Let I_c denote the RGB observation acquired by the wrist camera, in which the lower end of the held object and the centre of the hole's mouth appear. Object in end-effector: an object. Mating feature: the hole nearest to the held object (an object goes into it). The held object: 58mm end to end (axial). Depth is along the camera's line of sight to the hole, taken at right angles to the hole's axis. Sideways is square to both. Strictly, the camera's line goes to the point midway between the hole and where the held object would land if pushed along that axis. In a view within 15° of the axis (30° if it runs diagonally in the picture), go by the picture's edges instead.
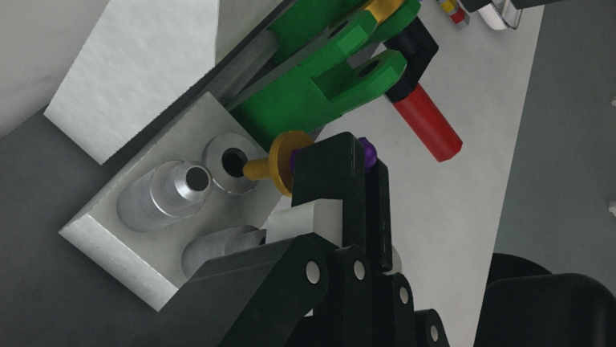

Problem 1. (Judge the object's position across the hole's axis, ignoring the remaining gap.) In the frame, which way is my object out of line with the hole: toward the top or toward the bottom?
bottom
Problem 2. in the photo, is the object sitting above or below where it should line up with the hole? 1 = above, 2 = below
2
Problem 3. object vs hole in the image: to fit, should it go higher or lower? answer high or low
high
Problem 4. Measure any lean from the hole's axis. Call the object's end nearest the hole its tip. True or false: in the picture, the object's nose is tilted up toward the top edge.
True
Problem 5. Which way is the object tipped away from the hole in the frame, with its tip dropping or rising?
rising
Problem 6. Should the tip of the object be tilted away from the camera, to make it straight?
Yes
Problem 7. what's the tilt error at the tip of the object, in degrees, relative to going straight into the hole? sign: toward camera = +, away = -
+5.0°
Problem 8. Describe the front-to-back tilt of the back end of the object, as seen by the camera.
Leaning away from the camera
